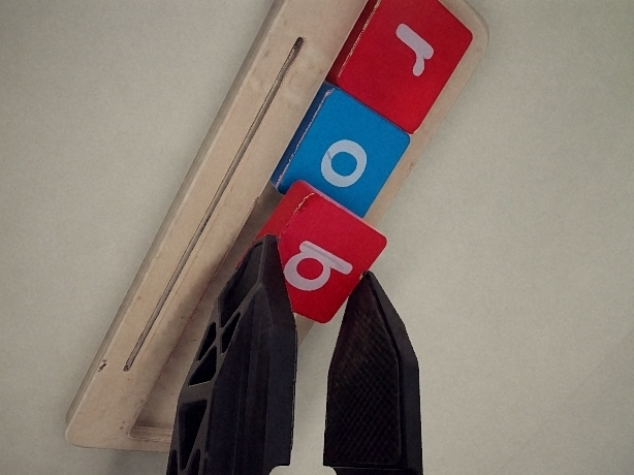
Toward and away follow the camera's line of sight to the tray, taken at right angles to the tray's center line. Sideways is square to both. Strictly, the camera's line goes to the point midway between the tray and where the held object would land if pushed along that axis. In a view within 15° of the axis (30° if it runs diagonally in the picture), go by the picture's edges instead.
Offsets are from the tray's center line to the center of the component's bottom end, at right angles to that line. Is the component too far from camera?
No

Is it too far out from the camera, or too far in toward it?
Too far in toward the camera, 24.1 mm.

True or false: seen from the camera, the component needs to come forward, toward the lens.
False

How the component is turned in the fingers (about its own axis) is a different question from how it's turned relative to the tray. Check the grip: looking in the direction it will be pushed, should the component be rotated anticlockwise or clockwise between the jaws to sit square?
It should be rotated anticlockwise between the jaws.

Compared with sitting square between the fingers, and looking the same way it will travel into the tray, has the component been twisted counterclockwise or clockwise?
clockwise

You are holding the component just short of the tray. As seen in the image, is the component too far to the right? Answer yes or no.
Yes

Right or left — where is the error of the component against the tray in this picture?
Right

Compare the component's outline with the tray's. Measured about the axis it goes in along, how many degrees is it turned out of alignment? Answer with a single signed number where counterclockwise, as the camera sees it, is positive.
-6 degrees

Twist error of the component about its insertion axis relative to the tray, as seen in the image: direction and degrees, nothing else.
clockwise 6°
